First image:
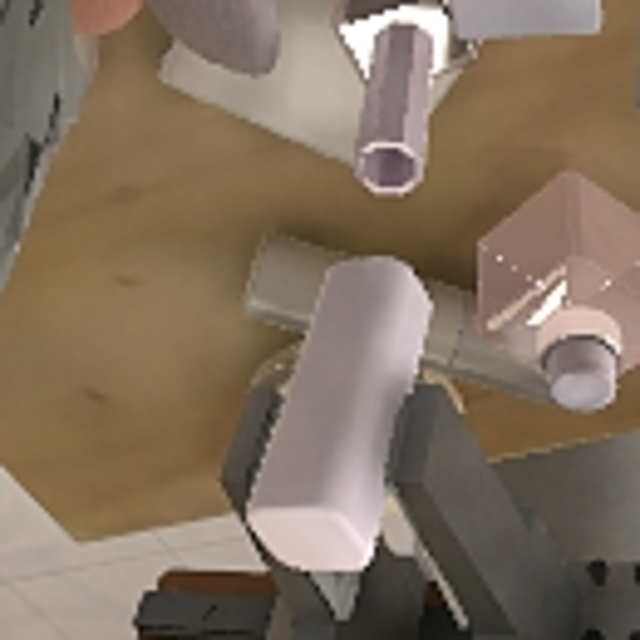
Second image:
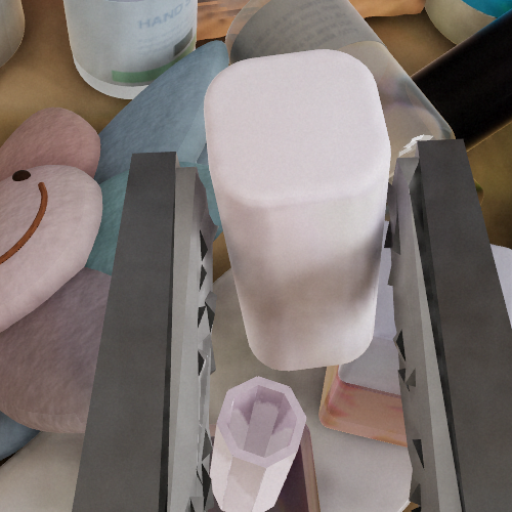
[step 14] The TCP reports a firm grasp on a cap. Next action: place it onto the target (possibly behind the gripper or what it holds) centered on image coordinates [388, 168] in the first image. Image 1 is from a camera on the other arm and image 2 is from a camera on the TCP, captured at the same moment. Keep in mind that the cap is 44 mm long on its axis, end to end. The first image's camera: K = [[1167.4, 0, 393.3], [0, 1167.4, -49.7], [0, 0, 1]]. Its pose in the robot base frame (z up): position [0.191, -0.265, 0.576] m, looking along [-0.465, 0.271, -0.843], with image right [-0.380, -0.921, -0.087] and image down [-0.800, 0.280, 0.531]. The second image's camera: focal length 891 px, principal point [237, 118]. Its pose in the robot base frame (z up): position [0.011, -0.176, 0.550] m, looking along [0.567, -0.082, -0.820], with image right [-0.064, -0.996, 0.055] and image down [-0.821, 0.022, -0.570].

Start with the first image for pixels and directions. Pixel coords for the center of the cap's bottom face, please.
[379, 290]

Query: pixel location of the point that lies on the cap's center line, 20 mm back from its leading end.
[349, 393]

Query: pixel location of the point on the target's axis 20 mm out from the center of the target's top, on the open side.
[378, 244]

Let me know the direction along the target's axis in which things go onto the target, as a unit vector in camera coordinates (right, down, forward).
[0.09, -0.53, 0.84]

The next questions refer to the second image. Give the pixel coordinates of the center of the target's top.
[261, 420]

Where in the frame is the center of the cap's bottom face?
[306, 307]

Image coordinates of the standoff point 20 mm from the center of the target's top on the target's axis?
[272, 379]

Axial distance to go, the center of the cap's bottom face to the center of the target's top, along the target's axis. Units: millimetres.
35 mm

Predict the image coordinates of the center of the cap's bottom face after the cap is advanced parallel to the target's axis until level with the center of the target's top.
[281, 393]

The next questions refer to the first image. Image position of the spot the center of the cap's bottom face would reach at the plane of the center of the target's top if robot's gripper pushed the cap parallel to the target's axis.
[397, 149]

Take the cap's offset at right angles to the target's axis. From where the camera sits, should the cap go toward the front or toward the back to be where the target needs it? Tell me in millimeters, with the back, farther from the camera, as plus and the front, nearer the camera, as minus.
+5 mm

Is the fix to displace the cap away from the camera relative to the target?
Yes

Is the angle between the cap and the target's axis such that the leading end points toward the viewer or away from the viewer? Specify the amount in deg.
4° toward

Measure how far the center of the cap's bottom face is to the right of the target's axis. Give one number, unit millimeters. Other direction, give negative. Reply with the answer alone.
1
